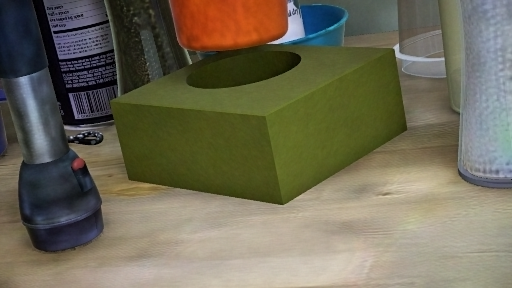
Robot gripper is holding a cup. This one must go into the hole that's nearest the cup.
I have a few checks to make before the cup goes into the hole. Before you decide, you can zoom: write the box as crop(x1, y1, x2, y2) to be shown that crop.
crop(110, 0, 360, 250)
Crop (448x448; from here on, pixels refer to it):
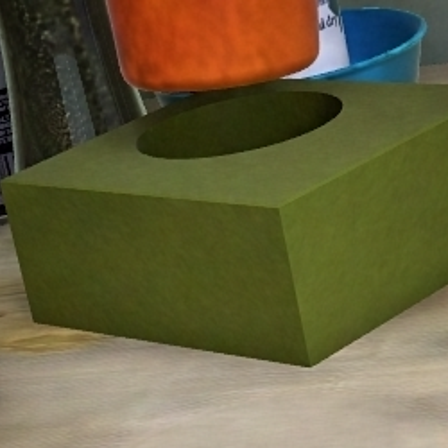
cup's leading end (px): (222, 75)
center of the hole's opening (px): (238, 123)
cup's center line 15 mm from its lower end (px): (216, 30)
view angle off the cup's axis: 81.4°
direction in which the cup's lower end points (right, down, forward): [0.12, 0.96, 0.24]
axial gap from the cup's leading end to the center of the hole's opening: 18 mm
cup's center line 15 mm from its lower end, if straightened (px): (213, 31)
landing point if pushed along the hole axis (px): (233, 127)
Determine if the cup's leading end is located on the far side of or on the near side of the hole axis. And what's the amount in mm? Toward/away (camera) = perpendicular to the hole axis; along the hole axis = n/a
Can't tell exactly from this view: somewhere between 9 mm to the near side and 1 mm to the far side. I'd look again from closer, or from another side.
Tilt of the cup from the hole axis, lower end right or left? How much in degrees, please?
4.4° left
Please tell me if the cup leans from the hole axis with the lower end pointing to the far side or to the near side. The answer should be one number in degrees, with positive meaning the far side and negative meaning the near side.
-4.7
